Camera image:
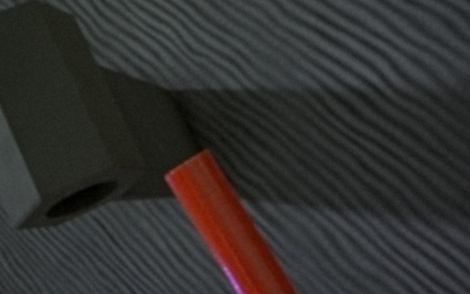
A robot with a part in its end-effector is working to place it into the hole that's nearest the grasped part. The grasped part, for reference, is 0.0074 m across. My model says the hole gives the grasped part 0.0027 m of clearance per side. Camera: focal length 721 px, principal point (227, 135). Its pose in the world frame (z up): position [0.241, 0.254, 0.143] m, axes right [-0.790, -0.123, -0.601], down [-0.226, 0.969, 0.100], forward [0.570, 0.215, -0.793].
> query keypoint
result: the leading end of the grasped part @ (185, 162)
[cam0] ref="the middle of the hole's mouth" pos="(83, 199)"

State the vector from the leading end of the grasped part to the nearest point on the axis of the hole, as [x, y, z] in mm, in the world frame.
[16.3, 15.1, 0.7]
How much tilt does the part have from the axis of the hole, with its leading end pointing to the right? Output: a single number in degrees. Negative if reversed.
-7
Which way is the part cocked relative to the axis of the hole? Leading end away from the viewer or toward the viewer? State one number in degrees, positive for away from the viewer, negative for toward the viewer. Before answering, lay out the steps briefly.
If it were straight, the part would be seen about 77° from end-on
It's seen about 91° from end-on
Its rear end leans 91 - 77 = 14° away from the viewer, so its leading end points toward the viewer
Answer: -14
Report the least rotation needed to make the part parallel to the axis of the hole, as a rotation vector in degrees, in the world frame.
[10, 10, 4]
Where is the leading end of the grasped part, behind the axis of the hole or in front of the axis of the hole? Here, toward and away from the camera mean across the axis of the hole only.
In front
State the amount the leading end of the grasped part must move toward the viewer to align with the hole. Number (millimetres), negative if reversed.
-14.9
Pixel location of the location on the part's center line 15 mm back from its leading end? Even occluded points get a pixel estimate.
(240, 250)
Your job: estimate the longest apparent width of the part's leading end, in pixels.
51 px
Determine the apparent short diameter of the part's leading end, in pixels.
1 px
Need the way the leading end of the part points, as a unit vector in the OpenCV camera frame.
[-0.53, -0.85, -0.01]
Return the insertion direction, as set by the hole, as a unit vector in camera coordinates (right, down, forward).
[-0.45, -0.86, 0.23]
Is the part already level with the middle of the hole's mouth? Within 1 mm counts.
No
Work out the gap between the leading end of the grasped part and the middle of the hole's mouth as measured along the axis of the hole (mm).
5.2 mm
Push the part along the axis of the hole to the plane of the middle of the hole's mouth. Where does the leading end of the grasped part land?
(170, 131)
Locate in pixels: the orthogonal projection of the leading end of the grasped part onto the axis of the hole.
(96, 228)
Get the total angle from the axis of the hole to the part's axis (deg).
15°
